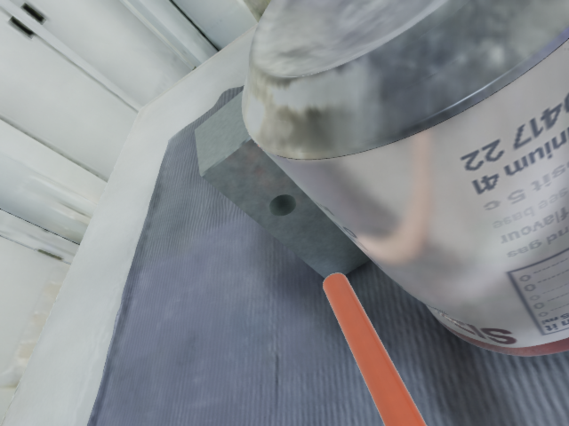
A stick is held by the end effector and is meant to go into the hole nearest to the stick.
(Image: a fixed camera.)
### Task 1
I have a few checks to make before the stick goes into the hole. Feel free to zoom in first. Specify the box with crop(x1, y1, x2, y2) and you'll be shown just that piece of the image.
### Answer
crop(210, 170, 420, 380)
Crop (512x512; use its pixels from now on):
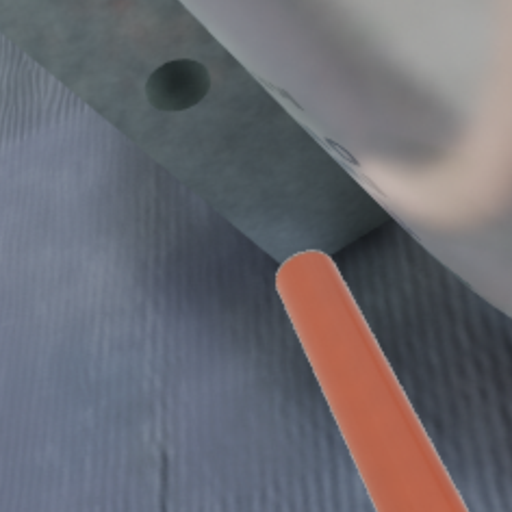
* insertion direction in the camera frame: [-0.23, -0.66, 0.72]
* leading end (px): [304, 273]
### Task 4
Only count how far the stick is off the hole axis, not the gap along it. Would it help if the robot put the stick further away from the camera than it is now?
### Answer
No
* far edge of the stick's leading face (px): [312, 293]
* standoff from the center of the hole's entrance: 35 mm
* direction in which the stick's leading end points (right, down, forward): [-0.22, -0.53, 0.82]
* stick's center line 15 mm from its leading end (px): [347, 361]
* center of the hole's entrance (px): [178, 86]
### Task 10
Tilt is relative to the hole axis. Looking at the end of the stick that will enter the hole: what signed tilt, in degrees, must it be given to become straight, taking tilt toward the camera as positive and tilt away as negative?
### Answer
9°
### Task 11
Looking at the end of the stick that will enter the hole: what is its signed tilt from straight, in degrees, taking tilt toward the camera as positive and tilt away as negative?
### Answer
-9°
